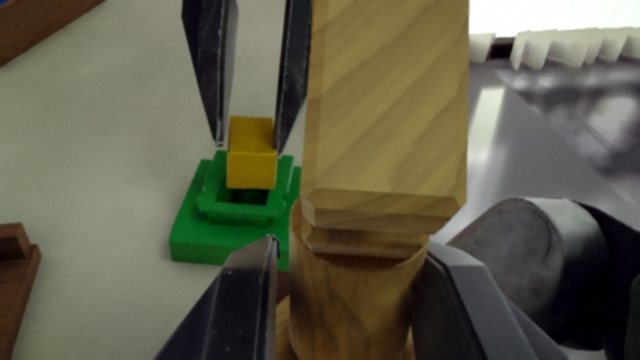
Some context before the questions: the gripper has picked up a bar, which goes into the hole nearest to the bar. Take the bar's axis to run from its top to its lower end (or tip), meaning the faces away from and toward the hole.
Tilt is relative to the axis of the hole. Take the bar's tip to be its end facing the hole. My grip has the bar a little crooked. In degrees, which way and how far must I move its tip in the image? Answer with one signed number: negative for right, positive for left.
-5°

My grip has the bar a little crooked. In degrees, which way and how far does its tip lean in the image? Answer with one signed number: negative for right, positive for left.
5°

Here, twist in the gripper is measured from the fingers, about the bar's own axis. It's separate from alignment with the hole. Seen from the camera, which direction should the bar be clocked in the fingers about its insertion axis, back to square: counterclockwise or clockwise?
clockwise

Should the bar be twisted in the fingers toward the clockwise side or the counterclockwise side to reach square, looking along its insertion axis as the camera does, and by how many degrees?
the clockwise side, 8 degrees

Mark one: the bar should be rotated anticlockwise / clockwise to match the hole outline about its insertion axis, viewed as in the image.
clockwise

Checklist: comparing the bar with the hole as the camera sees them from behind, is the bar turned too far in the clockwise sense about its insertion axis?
No

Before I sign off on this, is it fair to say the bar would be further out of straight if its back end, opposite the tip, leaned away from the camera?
Yes

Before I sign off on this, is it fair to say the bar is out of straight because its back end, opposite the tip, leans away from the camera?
Yes

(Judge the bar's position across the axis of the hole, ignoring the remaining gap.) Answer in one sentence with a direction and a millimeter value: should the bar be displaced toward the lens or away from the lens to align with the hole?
It should be displaced 1.2 mm toward the lens.

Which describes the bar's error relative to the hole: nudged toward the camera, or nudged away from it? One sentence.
It's nudged away from the camera.

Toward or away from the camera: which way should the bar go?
Toward the camera

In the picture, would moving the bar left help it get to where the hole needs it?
Yes

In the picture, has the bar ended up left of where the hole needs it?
No
